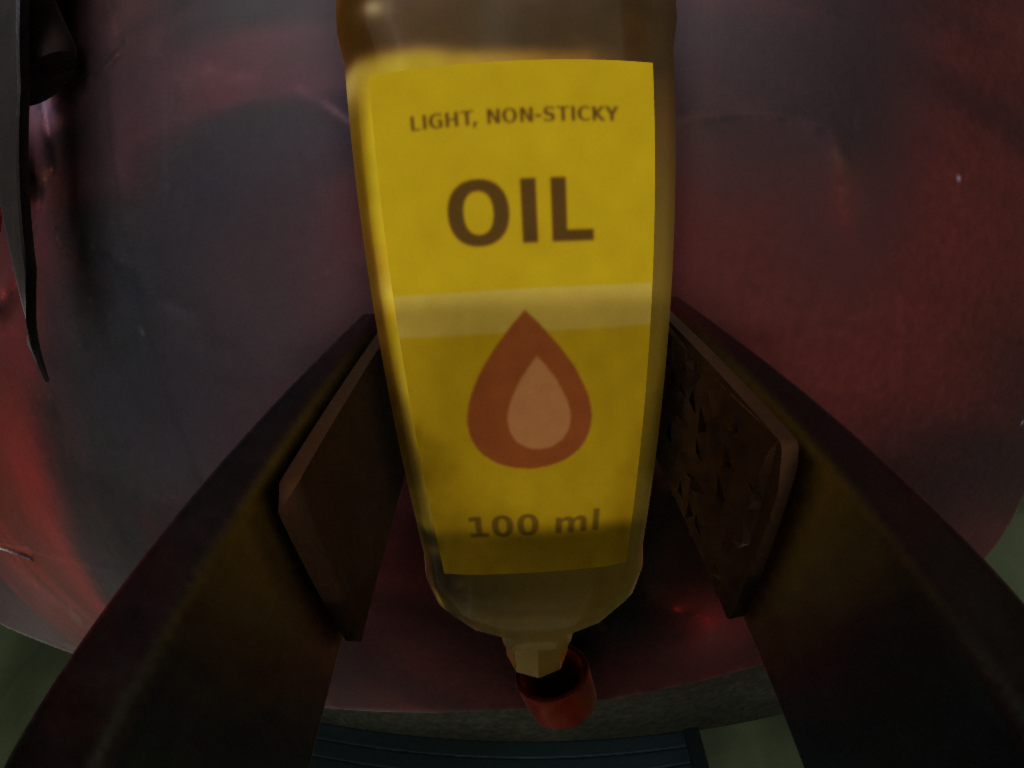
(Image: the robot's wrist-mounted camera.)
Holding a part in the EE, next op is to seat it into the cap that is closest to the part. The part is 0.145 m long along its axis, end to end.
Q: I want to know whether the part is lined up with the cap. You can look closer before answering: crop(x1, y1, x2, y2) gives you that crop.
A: crop(420, 530, 640, 750)
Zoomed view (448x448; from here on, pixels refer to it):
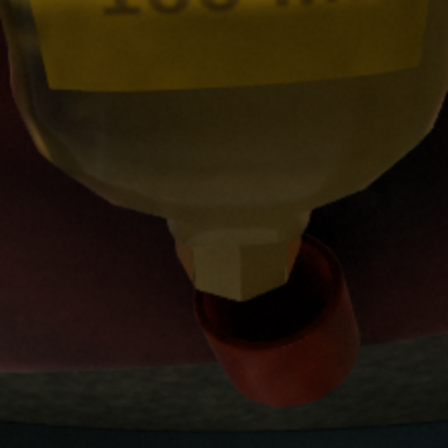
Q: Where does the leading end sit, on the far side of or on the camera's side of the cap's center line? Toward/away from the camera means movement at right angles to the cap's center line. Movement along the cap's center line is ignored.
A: Far side
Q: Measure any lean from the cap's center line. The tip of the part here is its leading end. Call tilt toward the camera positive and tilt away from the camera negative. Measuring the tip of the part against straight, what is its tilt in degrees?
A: -6.2°
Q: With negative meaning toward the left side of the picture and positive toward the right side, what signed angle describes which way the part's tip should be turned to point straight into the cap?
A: +9.6°
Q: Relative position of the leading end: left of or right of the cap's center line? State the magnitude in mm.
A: Left, 2 mm
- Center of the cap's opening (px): (266, 287)
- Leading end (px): (238, 250)
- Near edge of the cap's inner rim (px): (286, 337)
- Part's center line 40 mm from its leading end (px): (230, 47)
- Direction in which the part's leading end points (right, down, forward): [0.05, 0.88, 0.46]
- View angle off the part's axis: 31.1°
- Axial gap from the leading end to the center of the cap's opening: 8 mm
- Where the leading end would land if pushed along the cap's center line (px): (250, 279)
